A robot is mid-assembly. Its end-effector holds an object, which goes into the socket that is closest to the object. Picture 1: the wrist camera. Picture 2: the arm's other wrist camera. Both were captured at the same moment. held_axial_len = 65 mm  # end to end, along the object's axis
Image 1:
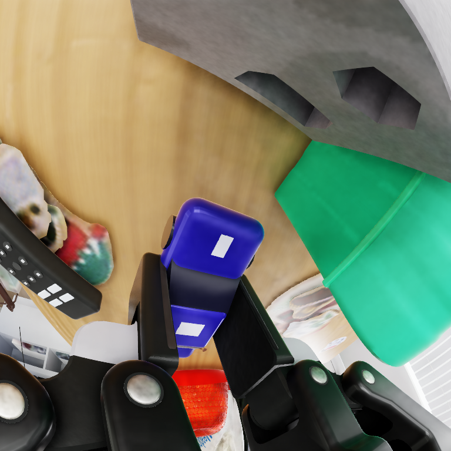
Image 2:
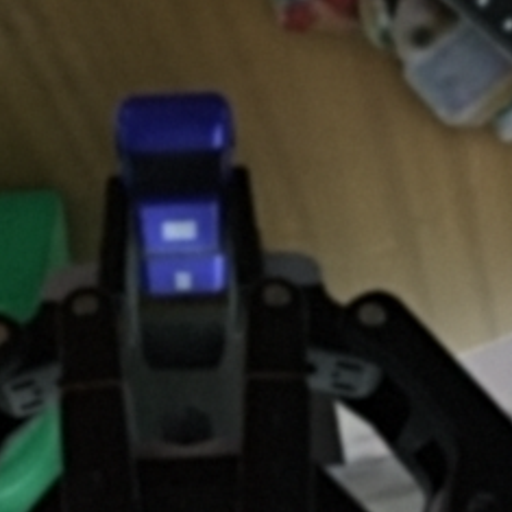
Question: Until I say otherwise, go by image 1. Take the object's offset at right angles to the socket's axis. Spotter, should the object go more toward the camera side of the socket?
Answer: No
